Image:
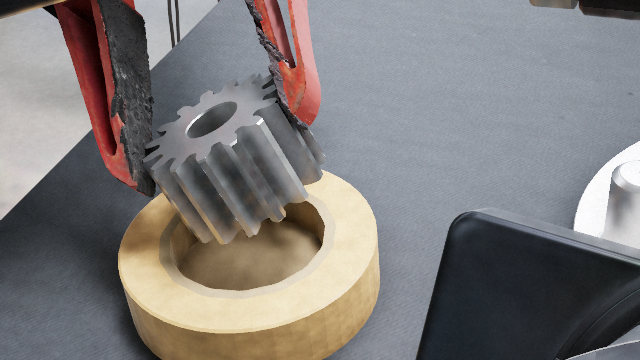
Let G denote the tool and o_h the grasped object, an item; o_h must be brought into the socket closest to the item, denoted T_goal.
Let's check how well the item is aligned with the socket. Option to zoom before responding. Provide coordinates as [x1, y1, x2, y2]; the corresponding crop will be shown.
[120, 40, 440, 360]
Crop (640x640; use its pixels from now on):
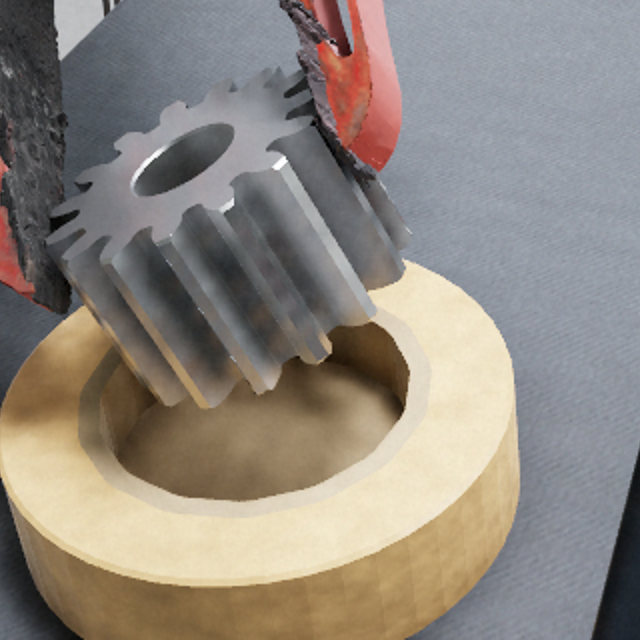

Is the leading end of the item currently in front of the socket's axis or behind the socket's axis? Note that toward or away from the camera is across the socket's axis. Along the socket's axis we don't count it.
behind

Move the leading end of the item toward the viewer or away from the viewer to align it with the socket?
toward

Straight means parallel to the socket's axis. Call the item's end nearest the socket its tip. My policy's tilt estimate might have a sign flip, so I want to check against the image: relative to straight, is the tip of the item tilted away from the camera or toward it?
The tip is tilted toward the camera.

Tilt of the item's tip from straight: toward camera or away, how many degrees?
Toward, 9°

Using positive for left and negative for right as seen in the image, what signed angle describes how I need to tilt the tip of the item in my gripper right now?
21°
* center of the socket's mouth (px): (254, 391)
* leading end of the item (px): (275, 305)
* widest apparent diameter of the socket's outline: 315 px
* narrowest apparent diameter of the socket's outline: 199 px
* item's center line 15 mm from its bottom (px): (221, 220)
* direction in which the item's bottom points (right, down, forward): [0.45, 0.76, 0.47]
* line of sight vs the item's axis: 64 degrees
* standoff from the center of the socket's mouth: 11.7 mm
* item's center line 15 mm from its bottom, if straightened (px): (261, 215)
